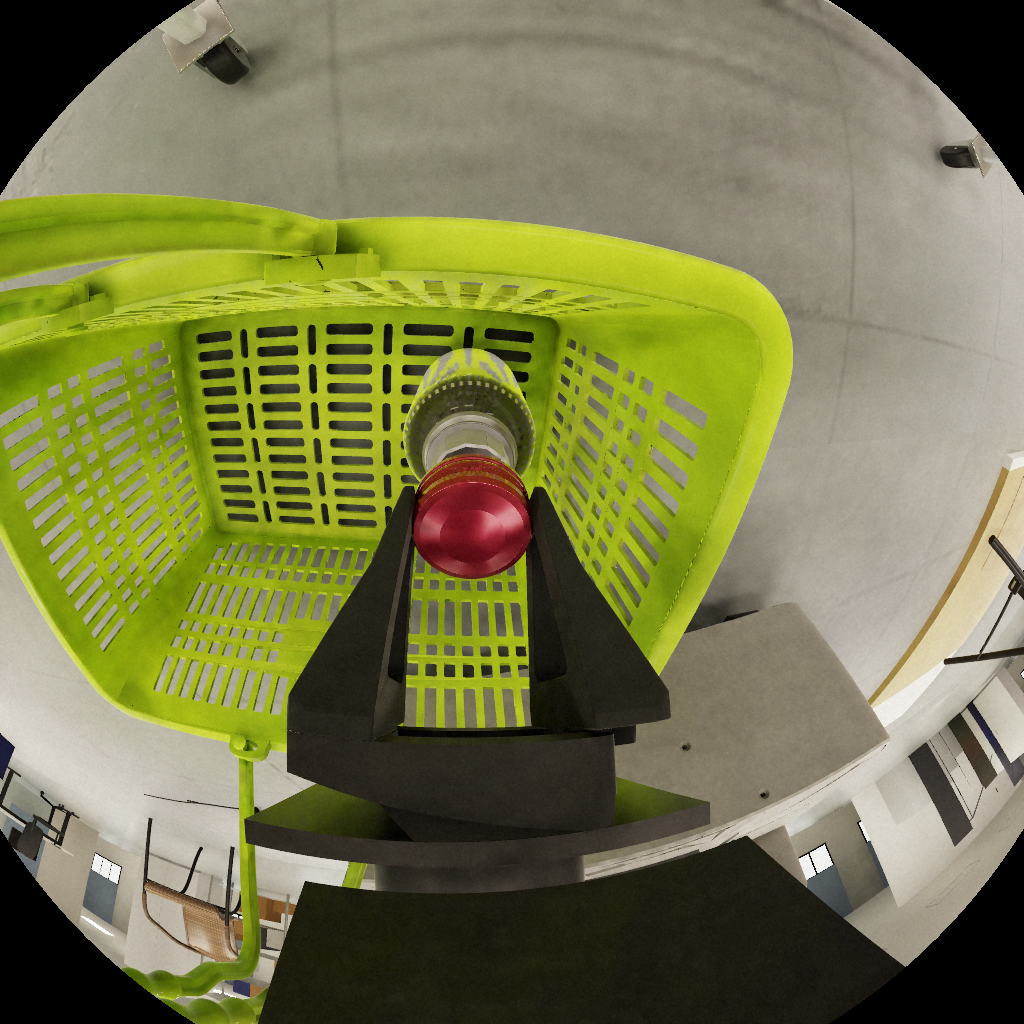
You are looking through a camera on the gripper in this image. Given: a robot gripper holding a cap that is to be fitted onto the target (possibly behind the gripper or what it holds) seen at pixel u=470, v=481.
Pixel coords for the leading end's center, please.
(471, 503)

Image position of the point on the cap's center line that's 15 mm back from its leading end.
(472, 528)

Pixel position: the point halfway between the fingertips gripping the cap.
(473, 494)

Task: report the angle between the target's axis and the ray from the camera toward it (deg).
28

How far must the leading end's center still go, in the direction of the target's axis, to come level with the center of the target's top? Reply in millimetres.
24.2 mm

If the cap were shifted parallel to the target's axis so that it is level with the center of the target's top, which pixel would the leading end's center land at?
(469, 471)

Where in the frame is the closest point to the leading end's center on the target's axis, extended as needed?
(472, 514)

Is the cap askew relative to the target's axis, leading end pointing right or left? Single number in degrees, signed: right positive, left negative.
0

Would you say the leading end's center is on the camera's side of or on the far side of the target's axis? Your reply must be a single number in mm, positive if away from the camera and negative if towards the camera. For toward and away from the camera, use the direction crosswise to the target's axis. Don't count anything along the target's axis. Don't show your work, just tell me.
-4.6

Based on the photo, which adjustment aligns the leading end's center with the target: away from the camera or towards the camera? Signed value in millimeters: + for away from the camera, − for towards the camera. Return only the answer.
4.6

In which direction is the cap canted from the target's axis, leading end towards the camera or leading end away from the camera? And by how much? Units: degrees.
0 degrees

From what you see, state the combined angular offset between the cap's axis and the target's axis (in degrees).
0
